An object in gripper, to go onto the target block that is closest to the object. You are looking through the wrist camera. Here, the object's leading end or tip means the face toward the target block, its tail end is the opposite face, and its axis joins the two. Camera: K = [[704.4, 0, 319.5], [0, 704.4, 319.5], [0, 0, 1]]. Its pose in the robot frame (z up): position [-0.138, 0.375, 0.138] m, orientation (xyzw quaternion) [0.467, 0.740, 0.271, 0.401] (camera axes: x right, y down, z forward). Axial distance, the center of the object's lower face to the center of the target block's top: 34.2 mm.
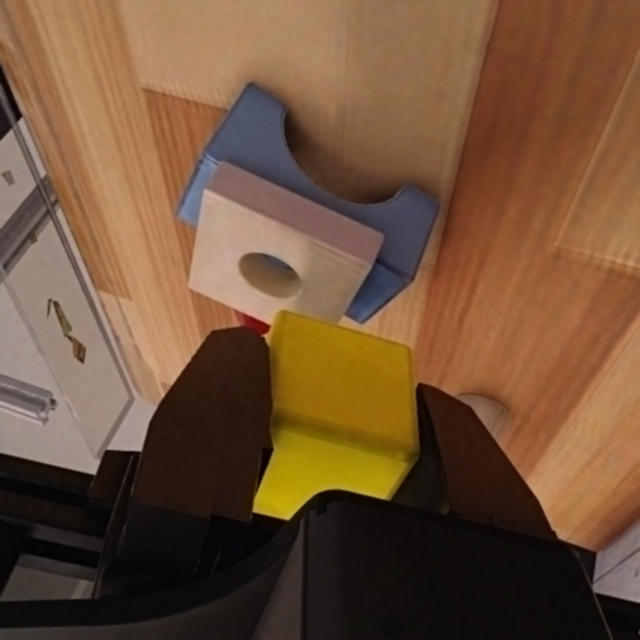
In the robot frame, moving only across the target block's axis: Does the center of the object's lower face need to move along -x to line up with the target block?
no
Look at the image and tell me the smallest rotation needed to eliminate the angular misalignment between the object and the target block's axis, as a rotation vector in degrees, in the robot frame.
[12, 20, 0]
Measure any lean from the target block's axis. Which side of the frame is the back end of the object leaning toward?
Right
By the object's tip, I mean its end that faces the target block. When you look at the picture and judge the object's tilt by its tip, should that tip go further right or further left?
The tip should go further right.
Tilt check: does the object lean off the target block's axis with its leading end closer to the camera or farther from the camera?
farther
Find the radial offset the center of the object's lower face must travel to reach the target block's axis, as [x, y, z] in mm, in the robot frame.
[4.8, -20.9, 0.0]
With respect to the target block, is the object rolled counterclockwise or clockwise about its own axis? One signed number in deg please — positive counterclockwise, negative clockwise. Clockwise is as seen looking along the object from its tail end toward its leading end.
0
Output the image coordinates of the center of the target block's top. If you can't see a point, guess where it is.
[269, 278]
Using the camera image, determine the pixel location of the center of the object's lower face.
[301, 421]
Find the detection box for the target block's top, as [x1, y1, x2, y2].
[185, 186, 373, 351]
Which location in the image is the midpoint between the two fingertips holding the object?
[325, 401]
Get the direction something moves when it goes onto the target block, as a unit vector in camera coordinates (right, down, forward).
[0.34, -0.78, 0.53]
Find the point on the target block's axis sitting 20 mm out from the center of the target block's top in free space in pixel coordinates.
[238, 340]
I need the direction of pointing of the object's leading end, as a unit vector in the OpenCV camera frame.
[0.05, -0.63, 0.77]
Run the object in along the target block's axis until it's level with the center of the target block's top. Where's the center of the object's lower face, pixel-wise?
[350, 303]
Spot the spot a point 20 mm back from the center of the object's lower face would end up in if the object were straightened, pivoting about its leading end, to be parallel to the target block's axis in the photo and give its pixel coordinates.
[266, 503]
